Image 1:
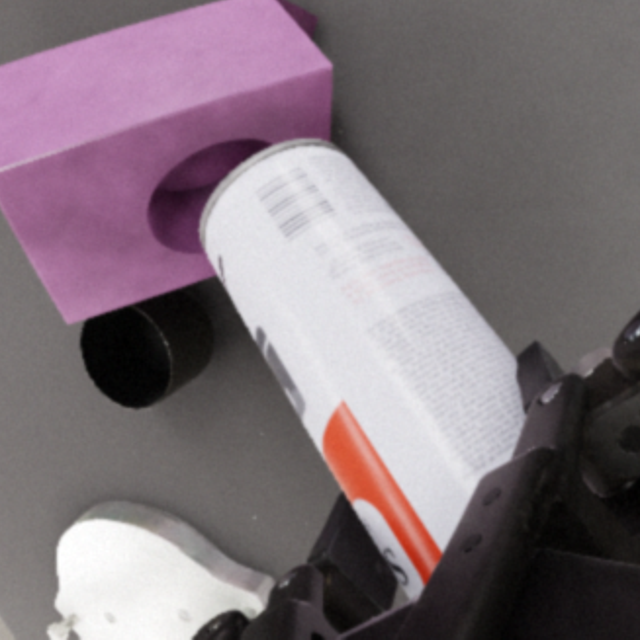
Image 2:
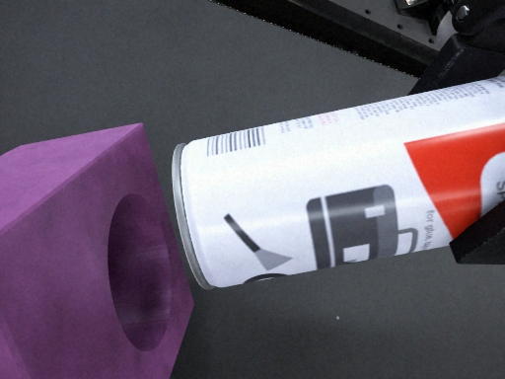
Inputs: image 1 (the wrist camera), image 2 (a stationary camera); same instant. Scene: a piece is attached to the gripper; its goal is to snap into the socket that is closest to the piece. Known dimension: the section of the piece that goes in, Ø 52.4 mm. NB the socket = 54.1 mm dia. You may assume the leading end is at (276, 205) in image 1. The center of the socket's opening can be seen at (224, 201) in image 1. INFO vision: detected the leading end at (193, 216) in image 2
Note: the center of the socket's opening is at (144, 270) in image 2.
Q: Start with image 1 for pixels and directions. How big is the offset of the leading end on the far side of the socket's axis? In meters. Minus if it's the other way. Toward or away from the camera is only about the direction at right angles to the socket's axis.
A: -0.0090

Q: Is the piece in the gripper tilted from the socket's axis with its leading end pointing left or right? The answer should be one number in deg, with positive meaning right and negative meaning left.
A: -5

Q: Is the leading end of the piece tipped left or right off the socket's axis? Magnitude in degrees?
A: Left, 5 degrees

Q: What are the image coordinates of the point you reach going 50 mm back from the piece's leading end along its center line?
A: (363, 329)

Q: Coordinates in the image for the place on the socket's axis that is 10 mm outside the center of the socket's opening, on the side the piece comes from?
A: (234, 222)

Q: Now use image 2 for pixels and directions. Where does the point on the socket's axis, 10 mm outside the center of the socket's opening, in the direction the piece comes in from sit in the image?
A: (171, 266)

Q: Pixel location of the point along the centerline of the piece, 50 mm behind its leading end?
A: (333, 189)

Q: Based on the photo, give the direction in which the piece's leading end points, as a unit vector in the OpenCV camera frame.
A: [-0.98, 0.19, 0.08]

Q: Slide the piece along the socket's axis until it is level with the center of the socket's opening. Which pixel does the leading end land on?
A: (144, 224)

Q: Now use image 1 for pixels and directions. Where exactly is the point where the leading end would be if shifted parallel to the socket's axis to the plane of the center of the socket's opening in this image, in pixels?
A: (254, 165)
